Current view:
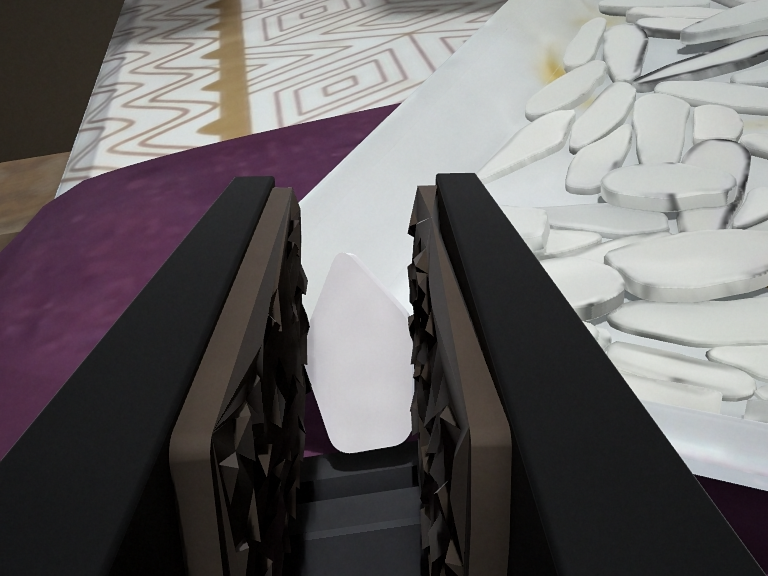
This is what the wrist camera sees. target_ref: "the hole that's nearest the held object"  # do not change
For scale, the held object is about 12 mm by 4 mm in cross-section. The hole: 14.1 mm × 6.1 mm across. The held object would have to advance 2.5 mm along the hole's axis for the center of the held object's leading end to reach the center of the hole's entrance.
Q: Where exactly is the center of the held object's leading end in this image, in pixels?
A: [375, 446]
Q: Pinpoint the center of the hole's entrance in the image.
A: [351, 485]
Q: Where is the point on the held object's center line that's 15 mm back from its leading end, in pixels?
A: [356, 310]
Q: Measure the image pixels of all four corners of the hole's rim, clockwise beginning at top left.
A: [288, 484], [416, 465], [418, 486], [280, 506]
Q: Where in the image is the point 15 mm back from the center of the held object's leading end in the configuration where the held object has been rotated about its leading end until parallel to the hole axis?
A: [353, 311]
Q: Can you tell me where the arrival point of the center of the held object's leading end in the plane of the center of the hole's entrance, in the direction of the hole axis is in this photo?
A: [378, 468]
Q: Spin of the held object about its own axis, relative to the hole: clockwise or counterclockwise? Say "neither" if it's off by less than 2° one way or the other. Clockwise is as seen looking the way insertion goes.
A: clockwise
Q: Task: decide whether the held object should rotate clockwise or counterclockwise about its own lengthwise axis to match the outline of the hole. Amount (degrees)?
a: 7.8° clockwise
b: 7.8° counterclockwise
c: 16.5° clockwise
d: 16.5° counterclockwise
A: b
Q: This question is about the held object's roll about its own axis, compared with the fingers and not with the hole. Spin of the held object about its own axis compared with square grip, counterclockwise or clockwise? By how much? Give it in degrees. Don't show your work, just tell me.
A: 9.9° clockwise
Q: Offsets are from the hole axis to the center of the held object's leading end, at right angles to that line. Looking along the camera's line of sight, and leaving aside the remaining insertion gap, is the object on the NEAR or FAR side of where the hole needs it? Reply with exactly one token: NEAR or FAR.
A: FAR
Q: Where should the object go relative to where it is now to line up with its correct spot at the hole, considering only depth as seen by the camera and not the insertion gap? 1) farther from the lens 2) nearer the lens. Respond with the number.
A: 2
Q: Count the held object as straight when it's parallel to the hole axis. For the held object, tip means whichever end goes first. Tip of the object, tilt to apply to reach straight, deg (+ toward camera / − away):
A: -6.5°
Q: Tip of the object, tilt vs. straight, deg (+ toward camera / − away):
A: 6.5°
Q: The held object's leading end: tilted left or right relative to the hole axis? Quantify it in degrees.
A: 1.4° left
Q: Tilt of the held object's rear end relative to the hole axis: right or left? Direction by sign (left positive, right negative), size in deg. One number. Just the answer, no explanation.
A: -1.4
